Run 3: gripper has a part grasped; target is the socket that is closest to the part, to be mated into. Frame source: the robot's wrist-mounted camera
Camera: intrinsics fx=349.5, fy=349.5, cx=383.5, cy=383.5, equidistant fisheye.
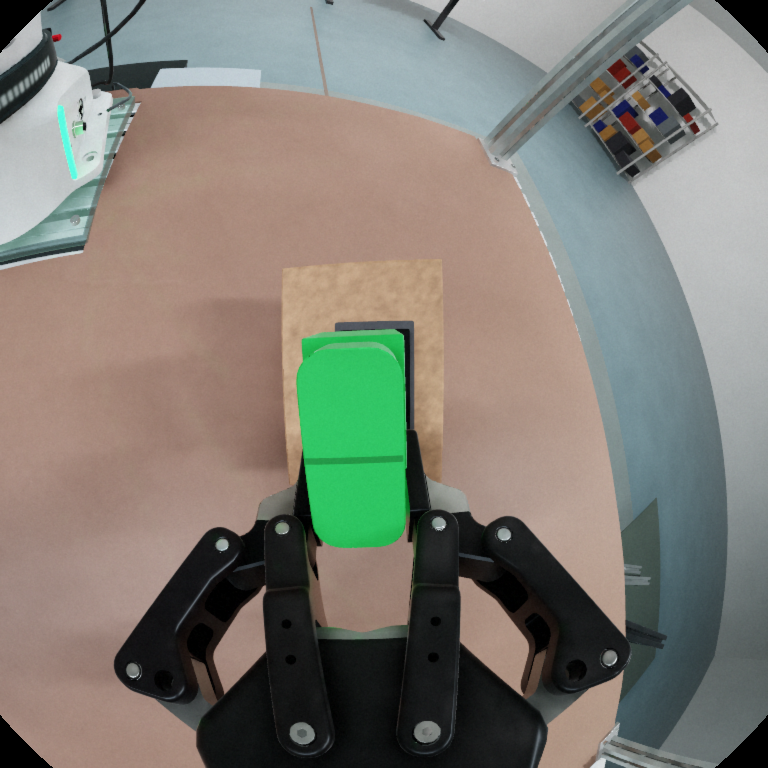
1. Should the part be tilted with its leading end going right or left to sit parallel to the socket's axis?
Right
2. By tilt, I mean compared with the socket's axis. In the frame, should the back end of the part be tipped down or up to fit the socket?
up
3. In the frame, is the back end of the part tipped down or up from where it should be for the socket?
down
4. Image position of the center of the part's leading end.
[361, 406]
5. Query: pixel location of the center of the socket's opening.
[374, 396]
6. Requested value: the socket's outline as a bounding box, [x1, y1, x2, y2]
[338, 328, 409, 461]
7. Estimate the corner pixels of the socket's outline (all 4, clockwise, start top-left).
[338, 330], [409, 328], [409, 461], [341, 458]
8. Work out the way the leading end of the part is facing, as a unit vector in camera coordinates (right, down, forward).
[-0.03, -0.19, 0.98]
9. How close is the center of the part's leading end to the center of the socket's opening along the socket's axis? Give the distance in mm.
Unclear when looking along the axis: roughly 29 to 48 mm. A side view would settle it.
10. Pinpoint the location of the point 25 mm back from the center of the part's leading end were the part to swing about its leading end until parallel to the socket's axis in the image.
[346, 417]
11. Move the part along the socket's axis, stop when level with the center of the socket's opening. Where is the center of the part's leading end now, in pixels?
[374, 395]
